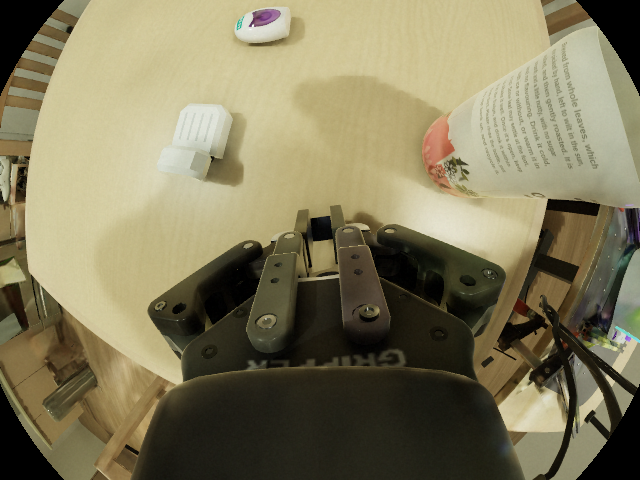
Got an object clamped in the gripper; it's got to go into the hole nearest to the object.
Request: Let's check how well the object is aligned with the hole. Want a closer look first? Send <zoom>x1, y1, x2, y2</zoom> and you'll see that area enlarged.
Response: <zoom>290, 210, 390, 310</zoom>
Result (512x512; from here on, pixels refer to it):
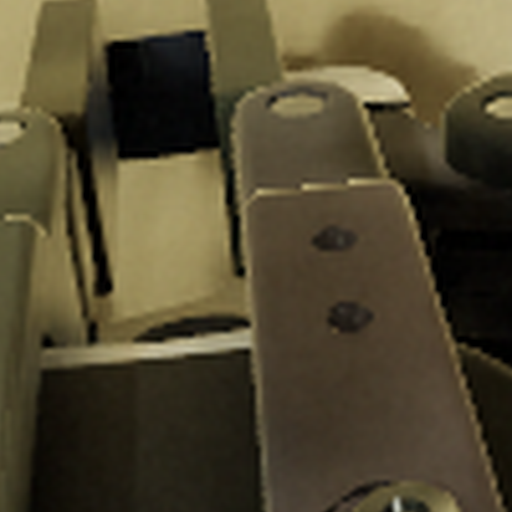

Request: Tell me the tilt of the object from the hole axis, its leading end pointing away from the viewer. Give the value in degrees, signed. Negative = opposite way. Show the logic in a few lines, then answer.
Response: If it were straight, the object would be seen about 81° from end-on
It's seen about 87° from end-on
Its back end leans 87 - 81 = 6° away from the viewer, so its leading end points toward the viewer
Answer: -6

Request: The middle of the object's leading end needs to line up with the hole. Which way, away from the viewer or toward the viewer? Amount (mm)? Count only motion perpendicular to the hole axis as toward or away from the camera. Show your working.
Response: Leading end at (174, 152), hole at (197, 336)
Gap along the axis ≈ 22.0 mm
Pushed straight in, it lands at (198, 318)
Its miss has a component of 17.2 px away from the viewer
Scale that way ≈ 2.38 px/mm
Offset = 17.2 / 2.38 = 7.2 mm
Answer: toward, 7.2 mm
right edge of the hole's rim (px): (264, 326)
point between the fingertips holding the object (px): (161, 64)
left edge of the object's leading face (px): (112, 160)
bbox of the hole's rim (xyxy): [131, 314, 264, 359]
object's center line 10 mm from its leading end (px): (164, 73)
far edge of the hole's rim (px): (195, 316)
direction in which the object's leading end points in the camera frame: [0.14, 0.99, 0.05]
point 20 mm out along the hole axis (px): (175, 179)
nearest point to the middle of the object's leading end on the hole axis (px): (173, 162)
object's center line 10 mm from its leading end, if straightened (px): (163, 74)
